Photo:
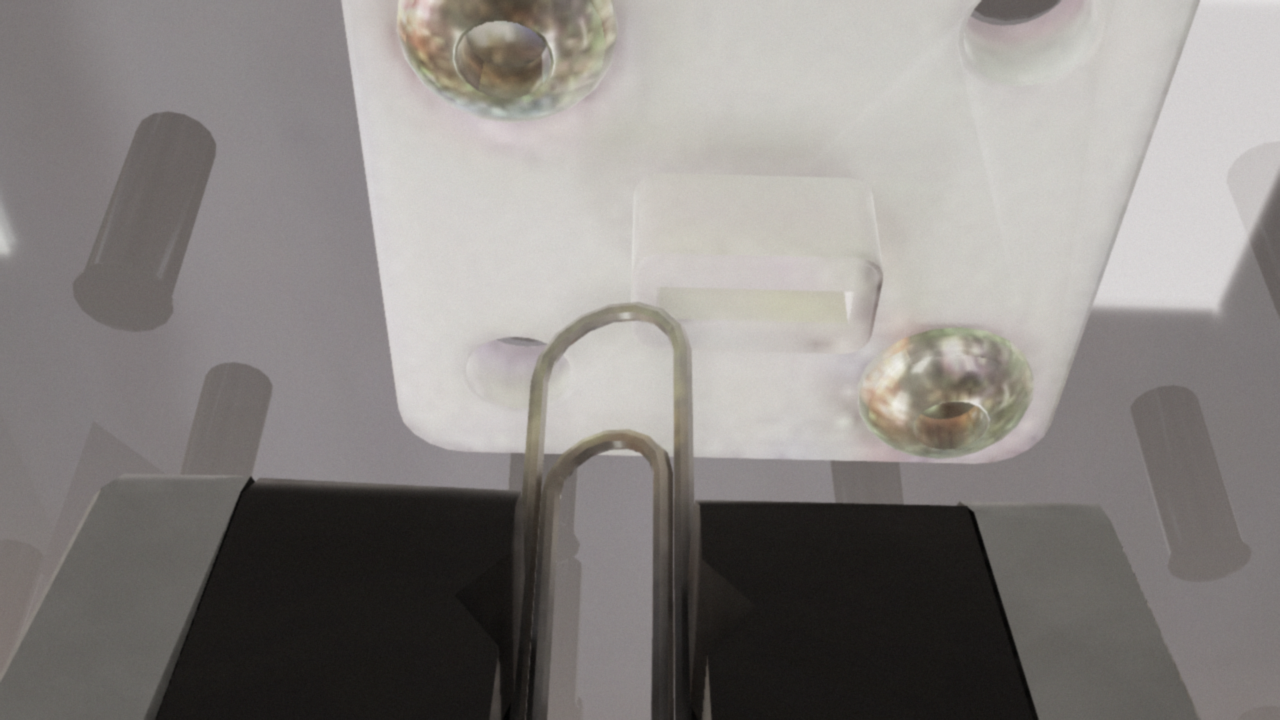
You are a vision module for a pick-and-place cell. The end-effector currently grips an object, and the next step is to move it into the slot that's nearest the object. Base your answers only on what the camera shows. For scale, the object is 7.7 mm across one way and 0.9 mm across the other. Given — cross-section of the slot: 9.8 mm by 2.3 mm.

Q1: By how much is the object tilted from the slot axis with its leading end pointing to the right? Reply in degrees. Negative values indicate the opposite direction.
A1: 0
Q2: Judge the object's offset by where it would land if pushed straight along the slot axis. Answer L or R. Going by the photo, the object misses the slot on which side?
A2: L
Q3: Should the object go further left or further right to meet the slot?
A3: right
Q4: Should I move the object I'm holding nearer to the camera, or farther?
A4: I should move it farther.
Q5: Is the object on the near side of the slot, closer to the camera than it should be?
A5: Yes
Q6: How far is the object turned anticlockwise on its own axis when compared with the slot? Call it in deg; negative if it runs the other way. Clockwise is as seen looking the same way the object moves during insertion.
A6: +20
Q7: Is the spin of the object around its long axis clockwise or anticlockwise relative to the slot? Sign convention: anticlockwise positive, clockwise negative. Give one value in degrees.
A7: +20
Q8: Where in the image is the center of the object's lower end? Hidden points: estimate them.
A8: (612, 306)
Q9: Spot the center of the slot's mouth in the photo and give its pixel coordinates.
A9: (754, 307)
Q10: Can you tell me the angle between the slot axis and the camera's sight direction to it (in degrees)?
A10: 46
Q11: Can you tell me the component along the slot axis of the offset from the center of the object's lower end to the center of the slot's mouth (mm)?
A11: 3.7
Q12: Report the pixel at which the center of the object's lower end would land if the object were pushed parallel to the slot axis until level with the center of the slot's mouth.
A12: (614, 251)
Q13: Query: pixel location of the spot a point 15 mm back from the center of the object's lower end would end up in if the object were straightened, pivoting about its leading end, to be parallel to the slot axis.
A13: (604, 573)
